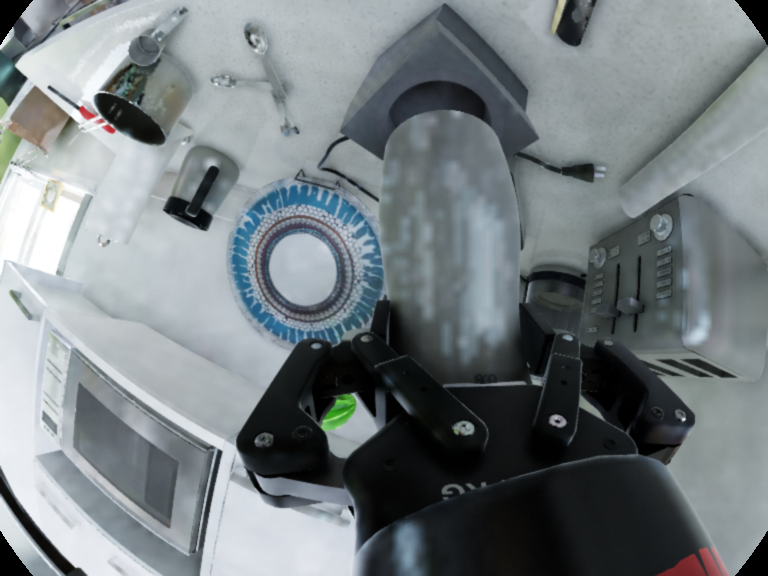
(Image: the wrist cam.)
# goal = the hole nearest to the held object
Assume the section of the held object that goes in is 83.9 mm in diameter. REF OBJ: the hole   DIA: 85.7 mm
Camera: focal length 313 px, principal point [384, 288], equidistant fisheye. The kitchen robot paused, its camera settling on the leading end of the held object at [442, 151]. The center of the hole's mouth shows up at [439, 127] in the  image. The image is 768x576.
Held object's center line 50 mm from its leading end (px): [448, 210]
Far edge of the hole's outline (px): [444, 167]
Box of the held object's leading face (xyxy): [386, 108, 497, 185]
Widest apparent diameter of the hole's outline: 105 px
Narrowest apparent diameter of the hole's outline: 87 px
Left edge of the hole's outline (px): [387, 133]
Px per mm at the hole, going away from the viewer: 1.0
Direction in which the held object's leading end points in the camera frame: [0.03, -0.94, 0.33]
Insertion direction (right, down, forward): [0.07, -0.86, 0.50]
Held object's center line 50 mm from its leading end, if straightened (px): [447, 200]
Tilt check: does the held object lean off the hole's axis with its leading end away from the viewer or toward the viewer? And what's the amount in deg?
Toward, 11°
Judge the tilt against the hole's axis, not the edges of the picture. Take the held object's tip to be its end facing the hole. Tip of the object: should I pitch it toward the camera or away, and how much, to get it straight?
Away, 11°
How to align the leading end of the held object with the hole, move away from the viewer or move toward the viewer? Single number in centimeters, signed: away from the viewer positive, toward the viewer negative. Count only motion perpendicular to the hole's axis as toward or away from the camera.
0.61
